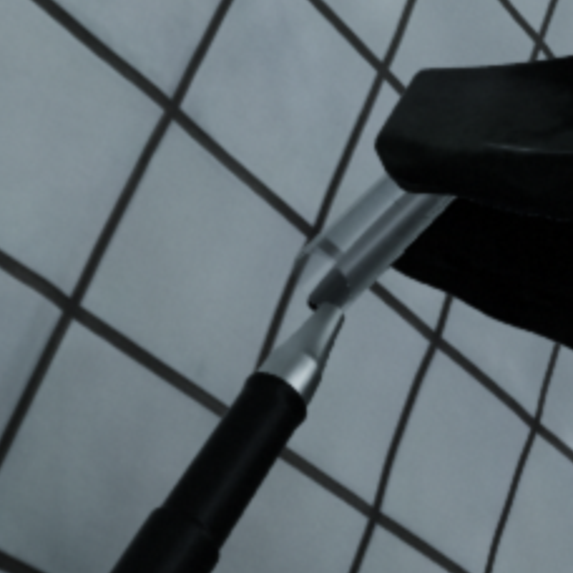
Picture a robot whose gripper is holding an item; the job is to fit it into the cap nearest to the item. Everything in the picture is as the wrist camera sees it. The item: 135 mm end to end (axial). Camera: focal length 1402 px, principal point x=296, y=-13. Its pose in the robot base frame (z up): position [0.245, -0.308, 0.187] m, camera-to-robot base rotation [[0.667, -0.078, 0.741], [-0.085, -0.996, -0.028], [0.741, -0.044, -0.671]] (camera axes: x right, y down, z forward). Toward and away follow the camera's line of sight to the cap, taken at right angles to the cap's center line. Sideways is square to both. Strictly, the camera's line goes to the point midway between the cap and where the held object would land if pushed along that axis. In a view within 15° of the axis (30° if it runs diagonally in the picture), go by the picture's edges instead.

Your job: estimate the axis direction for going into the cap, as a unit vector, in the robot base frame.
[0.93, 0.36, -0.01]
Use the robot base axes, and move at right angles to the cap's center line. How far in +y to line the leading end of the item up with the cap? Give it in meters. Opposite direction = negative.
0.0016
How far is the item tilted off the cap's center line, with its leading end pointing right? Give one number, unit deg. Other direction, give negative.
-9
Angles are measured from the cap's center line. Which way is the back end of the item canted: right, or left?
It's canted right.
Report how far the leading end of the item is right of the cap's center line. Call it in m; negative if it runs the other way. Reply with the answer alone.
0.0037
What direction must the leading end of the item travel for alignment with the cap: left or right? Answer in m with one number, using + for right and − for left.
-0.0037
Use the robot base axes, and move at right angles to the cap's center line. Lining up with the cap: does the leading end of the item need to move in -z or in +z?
-z
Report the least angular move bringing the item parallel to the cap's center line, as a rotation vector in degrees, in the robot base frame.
[2, -5, -7]
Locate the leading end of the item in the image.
x=333, y=311
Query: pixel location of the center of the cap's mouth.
x=321, y=282
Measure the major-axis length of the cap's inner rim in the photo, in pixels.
68 px
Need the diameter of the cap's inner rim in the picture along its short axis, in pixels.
40 px
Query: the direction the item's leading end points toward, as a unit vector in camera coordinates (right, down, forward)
[0.47, -0.52, 0.71]
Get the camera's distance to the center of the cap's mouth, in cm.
19.2 cm
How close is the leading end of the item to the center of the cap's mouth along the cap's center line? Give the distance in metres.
0.0034 m
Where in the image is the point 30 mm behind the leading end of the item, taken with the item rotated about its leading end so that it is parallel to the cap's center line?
x=186, y=462
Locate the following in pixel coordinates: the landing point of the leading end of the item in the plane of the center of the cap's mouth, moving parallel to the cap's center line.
x=348, y=296
